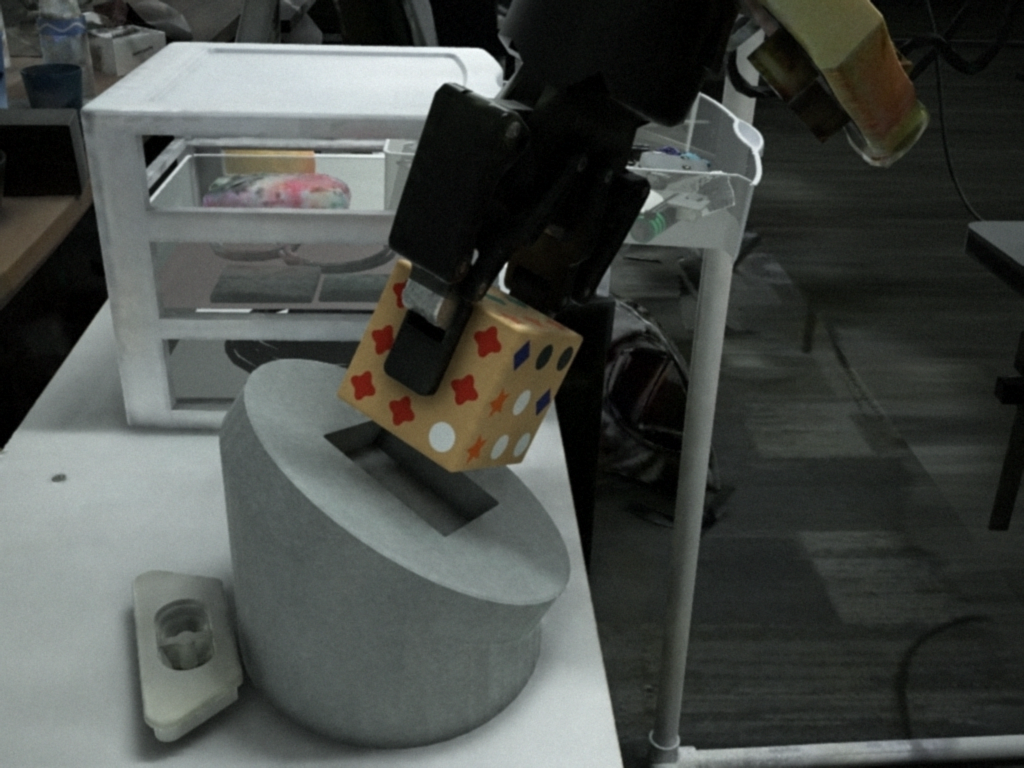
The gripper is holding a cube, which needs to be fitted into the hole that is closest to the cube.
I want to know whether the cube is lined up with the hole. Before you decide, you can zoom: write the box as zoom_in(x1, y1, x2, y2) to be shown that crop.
zoom_in(210, 280, 610, 680)
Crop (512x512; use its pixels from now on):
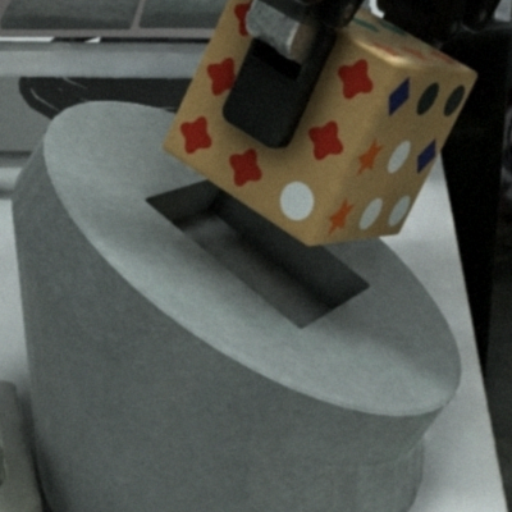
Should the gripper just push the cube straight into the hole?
Not yet. Swing the cube's rear end 8.2° right and 4.3° toward the camera, pivoting on its leading end. Turn it 9.6° counterclockwise, as seen from its rear end. Shift the cube 4 mm right and 2 mm away from the camera. Then slide it straight in.
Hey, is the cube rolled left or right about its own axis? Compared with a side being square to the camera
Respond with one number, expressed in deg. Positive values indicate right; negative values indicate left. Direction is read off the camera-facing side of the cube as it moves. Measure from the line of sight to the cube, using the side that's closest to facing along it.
-26.4
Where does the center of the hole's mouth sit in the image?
(263, 244)
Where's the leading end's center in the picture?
(282, 194)
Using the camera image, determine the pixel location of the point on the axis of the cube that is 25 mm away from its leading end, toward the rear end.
(317, 121)
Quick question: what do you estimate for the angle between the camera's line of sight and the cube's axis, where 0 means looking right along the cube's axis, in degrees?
74.1
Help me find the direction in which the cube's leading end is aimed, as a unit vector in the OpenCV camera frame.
[-0.43, 0.88, 0.21]
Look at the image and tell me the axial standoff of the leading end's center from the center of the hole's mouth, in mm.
18
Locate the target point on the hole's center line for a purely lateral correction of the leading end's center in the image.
(294, 199)
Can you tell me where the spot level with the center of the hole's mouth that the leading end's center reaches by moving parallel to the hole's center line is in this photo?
(252, 239)
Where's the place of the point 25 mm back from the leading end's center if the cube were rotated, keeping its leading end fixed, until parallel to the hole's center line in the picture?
(326, 129)
